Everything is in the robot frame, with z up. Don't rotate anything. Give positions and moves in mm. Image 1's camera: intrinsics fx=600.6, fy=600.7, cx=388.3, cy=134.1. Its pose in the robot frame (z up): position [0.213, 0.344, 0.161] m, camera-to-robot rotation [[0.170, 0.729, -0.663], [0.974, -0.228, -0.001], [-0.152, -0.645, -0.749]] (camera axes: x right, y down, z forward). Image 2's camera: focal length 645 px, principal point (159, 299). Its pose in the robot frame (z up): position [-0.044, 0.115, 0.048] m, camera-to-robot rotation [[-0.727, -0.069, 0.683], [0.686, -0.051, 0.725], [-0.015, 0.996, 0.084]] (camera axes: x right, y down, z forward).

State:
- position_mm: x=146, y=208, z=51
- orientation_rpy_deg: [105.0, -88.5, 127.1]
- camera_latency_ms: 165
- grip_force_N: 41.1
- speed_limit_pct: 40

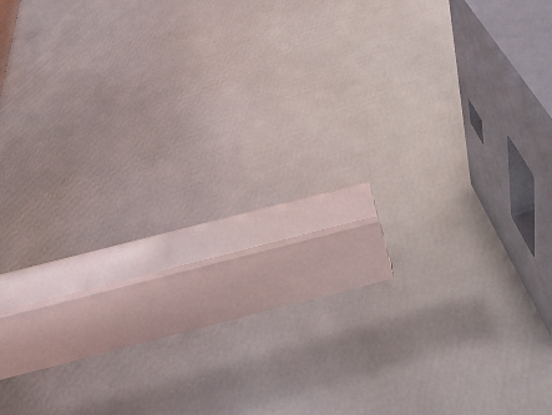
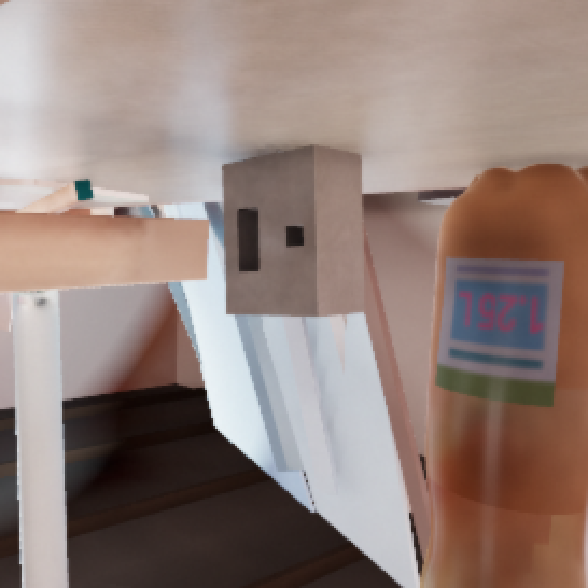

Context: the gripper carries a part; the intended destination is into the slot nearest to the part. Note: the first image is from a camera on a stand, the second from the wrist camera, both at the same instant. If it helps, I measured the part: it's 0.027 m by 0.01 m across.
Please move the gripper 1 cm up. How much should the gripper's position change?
x=0, y=0, z=10
